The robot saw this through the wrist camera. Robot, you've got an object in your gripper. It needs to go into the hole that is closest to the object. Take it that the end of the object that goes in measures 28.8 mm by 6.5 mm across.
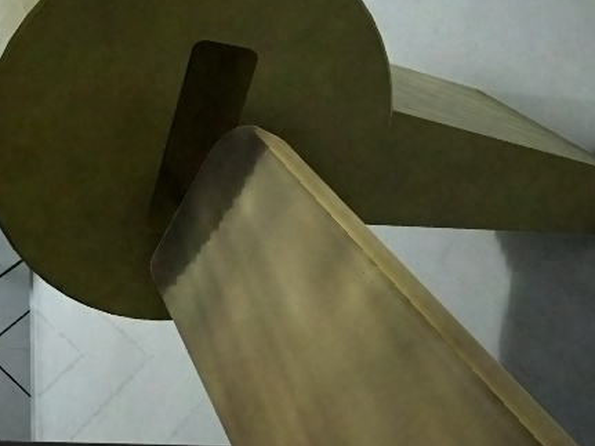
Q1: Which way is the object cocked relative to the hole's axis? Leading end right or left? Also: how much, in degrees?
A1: right, 1.5°
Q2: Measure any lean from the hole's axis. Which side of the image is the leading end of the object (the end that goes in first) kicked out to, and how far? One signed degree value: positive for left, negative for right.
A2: -1.5°
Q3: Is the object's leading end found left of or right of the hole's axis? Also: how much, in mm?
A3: left, 0.2 mm
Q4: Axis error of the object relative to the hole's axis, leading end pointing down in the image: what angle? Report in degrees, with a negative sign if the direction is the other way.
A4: 2.6
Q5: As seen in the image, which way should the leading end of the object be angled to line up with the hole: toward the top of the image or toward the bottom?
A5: top
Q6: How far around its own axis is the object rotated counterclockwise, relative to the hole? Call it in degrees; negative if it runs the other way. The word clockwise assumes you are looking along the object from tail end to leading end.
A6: -16.1
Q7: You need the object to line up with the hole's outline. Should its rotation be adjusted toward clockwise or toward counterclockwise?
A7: It should be adjusted toward counterclockwise.
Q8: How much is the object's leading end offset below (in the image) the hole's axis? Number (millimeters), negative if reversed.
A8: 6.1
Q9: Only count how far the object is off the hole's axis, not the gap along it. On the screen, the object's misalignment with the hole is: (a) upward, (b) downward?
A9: (b) downward
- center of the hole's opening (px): (199, 143)
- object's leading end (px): (205, 190)
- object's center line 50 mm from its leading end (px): (335, 395)
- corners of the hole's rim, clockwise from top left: (195, 37), (260, 50), (204, 238), (142, 231)
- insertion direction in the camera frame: [-0.25, -0.39, 0.89]
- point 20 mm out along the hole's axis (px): (240, 201)
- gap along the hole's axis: 4.2 mm
